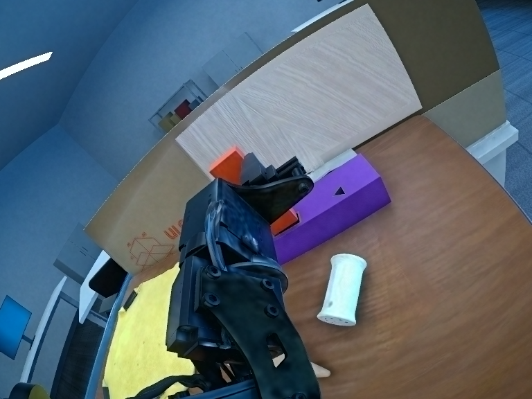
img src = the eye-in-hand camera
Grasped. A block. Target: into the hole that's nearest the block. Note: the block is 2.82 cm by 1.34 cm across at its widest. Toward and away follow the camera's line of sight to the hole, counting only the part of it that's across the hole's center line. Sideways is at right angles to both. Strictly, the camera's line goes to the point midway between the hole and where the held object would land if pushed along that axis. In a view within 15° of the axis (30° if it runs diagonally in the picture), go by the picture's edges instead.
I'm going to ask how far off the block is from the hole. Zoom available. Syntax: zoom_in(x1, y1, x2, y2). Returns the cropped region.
zoom_in(190, 140, 310, 260)
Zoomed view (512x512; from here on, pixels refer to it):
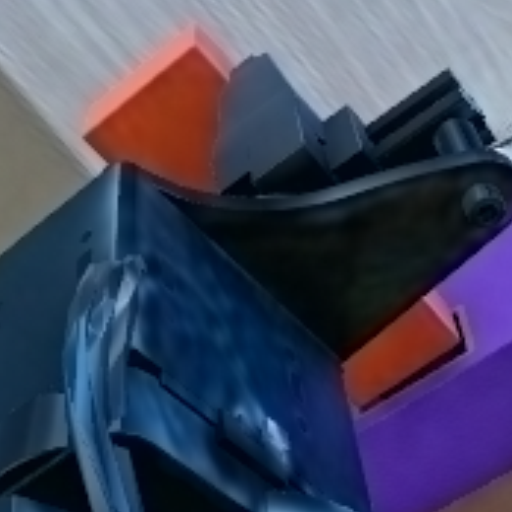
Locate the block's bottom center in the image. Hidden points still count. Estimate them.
(404, 358)
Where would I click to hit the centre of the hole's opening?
(408, 362)
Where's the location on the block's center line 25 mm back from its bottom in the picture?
(337, 288)
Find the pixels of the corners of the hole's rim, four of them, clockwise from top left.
(354, 372), (456, 310), (467, 351), (360, 414)
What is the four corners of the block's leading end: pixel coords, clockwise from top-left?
(350, 373), (449, 306), (461, 342), (357, 410)
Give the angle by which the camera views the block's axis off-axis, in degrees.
55
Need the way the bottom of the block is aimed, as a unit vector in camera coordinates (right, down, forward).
[0.61, 0.64, 0.47]
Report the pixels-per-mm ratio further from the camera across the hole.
2.7
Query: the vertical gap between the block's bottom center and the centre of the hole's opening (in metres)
0.002
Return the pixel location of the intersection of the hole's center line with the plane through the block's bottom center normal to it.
(404, 357)
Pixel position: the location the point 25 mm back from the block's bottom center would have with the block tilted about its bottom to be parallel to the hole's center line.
(338, 291)
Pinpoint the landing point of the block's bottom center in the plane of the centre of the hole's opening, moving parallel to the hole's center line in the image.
(408, 362)
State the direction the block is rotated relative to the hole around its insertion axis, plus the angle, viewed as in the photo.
counterclockwise, 3°
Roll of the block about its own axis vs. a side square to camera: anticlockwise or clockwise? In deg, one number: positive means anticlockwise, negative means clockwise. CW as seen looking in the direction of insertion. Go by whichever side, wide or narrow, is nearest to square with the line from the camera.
-18
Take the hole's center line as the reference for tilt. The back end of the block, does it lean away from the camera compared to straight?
Yes
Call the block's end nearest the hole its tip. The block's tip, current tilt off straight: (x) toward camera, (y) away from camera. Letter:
x
